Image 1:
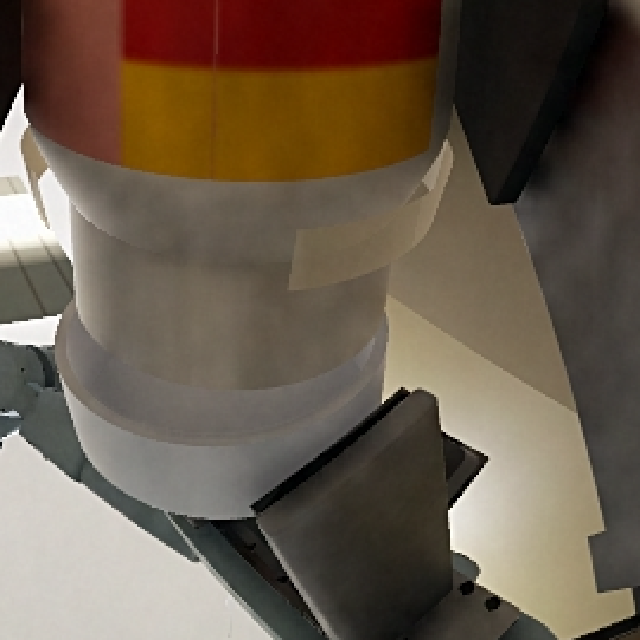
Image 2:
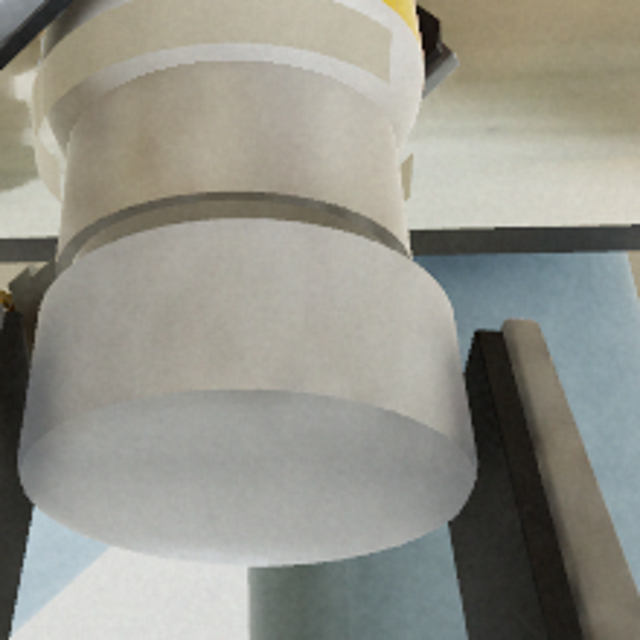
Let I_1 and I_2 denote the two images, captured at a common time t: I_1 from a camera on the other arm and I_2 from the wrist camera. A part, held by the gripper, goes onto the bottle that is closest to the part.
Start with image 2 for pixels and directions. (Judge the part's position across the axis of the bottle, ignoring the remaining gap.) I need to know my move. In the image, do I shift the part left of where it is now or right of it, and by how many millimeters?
Left of it, 1.4 mm

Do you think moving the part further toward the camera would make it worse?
No

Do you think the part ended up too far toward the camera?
No

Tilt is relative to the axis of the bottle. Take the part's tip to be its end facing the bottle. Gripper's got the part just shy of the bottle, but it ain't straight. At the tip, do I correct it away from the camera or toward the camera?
Toward

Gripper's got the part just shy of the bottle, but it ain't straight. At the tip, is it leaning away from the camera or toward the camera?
Away
